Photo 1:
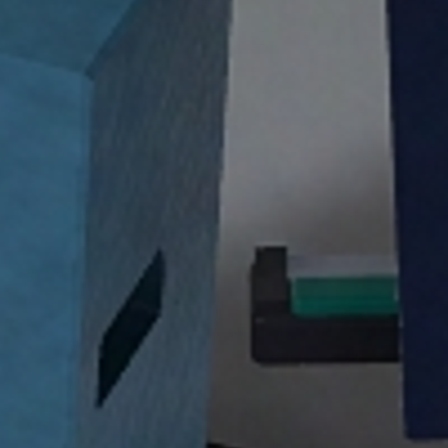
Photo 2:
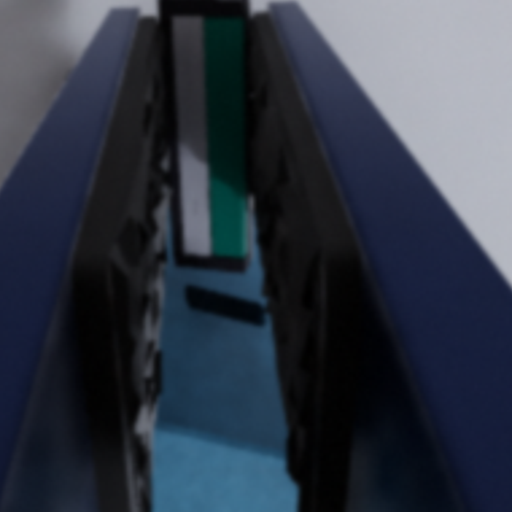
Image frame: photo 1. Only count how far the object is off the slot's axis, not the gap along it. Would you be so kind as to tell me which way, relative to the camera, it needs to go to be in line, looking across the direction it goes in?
Toward the camera
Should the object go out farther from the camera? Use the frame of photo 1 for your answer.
No
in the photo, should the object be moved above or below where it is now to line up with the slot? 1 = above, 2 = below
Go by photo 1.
2
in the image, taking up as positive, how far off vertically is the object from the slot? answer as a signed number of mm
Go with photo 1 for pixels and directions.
+3.1 mm
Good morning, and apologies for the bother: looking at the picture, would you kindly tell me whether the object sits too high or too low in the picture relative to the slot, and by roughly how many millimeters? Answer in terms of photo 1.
Too high, by 3.1 mm
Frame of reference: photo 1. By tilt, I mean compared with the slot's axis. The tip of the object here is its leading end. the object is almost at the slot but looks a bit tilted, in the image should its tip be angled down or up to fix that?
its tip should be angled up.
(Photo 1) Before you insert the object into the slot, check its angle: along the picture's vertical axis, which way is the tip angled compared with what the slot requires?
Down
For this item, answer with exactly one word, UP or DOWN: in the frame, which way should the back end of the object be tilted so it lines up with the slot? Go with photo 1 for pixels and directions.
DOWN
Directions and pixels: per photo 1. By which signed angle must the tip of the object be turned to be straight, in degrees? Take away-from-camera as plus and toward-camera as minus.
+14°
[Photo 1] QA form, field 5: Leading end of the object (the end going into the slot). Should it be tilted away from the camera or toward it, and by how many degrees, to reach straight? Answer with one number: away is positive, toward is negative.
14°
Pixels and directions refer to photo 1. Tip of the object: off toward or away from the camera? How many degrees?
Toward, 14°
